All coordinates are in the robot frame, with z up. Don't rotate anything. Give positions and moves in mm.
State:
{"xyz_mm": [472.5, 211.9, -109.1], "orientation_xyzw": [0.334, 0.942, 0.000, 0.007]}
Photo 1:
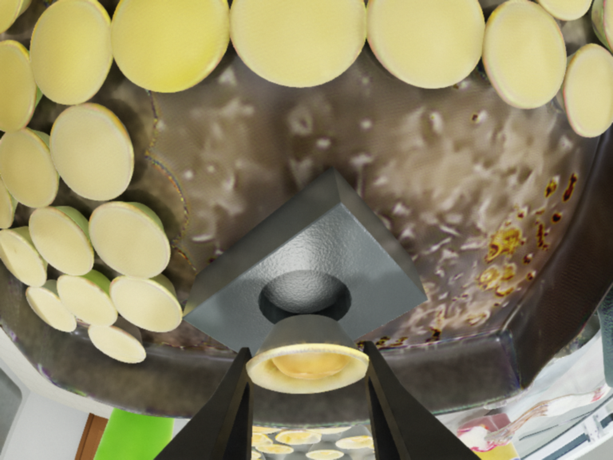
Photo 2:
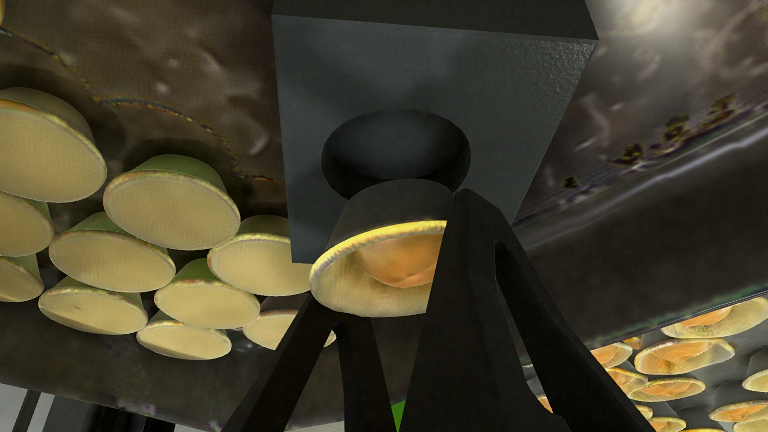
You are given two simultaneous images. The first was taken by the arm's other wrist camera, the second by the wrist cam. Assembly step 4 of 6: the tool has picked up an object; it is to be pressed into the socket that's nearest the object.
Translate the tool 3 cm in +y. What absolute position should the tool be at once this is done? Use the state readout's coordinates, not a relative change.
[472.5, 241.9, -109.1]

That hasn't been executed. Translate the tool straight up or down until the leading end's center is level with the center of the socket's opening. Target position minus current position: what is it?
[0.0, 0.0, -17.0]

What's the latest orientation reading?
[0.334, 0.942, 0.000, 0.007]
